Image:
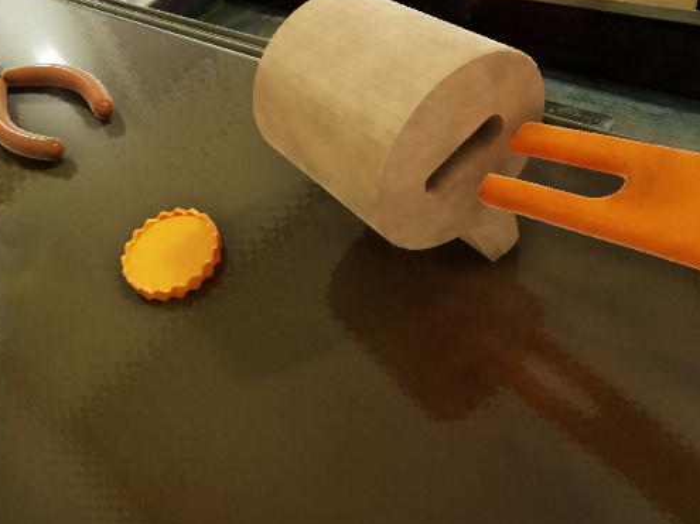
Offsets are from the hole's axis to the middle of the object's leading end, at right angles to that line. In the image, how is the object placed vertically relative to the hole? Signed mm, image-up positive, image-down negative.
+3 mm
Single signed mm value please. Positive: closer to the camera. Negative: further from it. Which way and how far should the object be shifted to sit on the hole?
7
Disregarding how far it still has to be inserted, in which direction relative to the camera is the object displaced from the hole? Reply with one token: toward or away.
away
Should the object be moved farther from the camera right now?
No
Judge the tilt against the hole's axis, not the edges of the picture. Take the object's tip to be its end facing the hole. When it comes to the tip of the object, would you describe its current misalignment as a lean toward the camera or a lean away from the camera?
Away
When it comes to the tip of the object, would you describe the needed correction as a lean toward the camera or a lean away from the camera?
Toward
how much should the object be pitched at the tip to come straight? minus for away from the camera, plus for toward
+7°
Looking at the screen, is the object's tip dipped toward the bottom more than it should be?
Yes
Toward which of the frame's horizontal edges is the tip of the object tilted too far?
Toward the bottom edge
